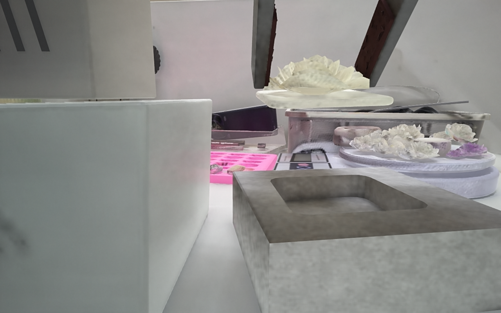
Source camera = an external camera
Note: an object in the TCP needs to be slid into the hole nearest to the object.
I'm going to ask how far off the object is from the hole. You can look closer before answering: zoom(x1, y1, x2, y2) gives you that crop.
zoom(140, 0, 450, 310)
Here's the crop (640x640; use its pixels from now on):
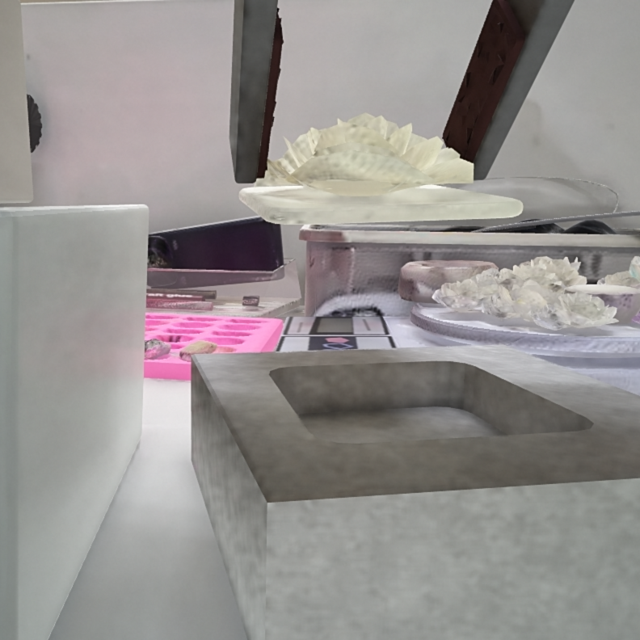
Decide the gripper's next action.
Swing the object's upper end 5° farther from the camera, pivoting on its lower end. Move the object 13.8 mm right and 14.1 mm closer to the camera. Then guide it straight in.
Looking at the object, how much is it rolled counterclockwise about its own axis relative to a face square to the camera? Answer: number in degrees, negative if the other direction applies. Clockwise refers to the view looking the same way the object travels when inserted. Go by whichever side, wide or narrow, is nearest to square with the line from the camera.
19
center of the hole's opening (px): (406, 393)
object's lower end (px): (360, 207)
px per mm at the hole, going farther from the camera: 1.0
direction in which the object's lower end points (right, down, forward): [0.01, 0.96, 0.26]
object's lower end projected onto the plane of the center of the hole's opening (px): (353, 377)
